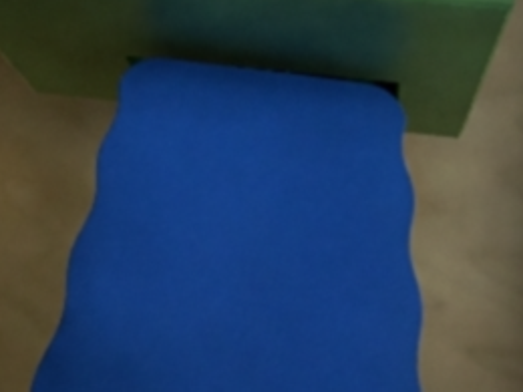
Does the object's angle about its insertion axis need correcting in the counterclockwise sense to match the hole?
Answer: Yes.

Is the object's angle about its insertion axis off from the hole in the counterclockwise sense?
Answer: No.

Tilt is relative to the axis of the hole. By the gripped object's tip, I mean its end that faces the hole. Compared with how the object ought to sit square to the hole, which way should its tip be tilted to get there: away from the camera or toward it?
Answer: Toward it

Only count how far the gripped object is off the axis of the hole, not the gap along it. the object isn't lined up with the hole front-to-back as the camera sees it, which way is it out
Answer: forward, toward the camera
